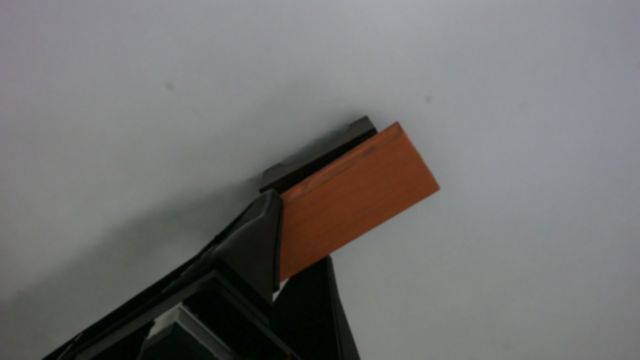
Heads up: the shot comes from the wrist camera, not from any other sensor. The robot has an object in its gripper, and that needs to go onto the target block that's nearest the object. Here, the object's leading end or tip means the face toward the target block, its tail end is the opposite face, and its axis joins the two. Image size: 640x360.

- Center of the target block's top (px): (331, 186)
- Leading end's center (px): (325, 202)
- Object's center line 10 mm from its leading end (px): (327, 214)
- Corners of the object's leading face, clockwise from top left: (223, 230), (397, 119), (432, 173), (264, 273)
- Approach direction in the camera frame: [-0.04, -0.32, 0.95]
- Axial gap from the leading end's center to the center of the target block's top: 12.1 mm
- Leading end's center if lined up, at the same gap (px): (333, 196)
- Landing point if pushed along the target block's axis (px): (324, 192)
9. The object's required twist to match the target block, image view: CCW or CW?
CW
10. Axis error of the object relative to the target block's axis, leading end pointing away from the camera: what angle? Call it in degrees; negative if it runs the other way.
-9
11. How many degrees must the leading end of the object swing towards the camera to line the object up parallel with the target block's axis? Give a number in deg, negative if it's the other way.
-9
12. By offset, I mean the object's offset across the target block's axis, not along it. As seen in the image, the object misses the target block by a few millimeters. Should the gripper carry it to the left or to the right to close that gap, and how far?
To the right, 3.6 mm
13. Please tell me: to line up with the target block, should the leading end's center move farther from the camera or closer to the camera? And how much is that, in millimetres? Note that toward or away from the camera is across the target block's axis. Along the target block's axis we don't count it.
Closer, 2.3 mm
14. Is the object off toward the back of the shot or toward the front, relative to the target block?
Toward the back
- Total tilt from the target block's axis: 9°
